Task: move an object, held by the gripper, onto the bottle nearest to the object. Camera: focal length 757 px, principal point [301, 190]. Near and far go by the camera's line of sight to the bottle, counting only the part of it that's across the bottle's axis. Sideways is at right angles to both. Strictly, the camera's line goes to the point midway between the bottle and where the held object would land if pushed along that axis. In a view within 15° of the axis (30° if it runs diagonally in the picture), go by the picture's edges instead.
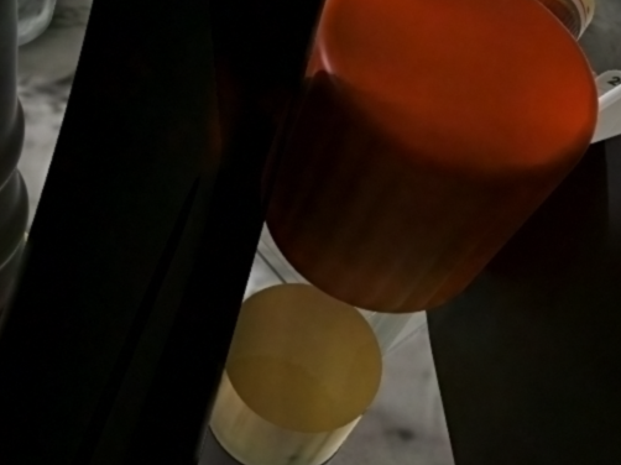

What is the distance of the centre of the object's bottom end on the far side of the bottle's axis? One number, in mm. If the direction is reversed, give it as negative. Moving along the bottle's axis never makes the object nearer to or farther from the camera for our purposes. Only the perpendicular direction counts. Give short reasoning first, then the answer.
Leading end at [376, 205], bottle at [304, 352]
Gap along the axis ≈ 27.7 mm
Pushed straight on, it lands at [308, 336]
Its miss has a component of 16.3 px farther from the camera
Scale that way ≈ 6.91 px/mm
Offset = 16.3 / 6.91 = 2.4 mm
Final answer: 2.4
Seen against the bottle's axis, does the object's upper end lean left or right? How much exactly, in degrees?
2° right
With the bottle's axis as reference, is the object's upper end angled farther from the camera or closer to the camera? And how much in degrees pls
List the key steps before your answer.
If it were straight, the object would be seen about 43° from end-on
It's seen about 38° from end-on
Its upper end leans 43 - 38 = 5° closer to the camera, so its leading end points farther from the camera
Final answer: 5° closer
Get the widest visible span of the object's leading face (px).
239
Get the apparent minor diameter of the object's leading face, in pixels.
189
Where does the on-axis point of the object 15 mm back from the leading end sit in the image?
[432, 110]
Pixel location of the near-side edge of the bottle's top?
[268, 422]
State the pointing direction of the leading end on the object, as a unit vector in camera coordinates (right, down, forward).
[-0.23, 0.54, 0.81]
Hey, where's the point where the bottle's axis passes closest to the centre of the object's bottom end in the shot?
[371, 222]
